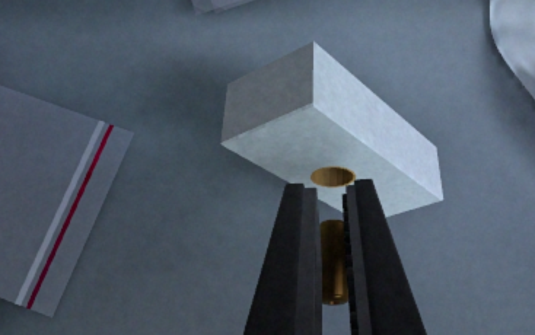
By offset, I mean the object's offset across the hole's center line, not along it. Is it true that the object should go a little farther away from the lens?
Yes
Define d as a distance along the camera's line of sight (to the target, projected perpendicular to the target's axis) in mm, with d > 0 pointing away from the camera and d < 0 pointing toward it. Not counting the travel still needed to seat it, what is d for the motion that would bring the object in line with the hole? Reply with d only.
4.1
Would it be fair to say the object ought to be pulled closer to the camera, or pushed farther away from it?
pushed
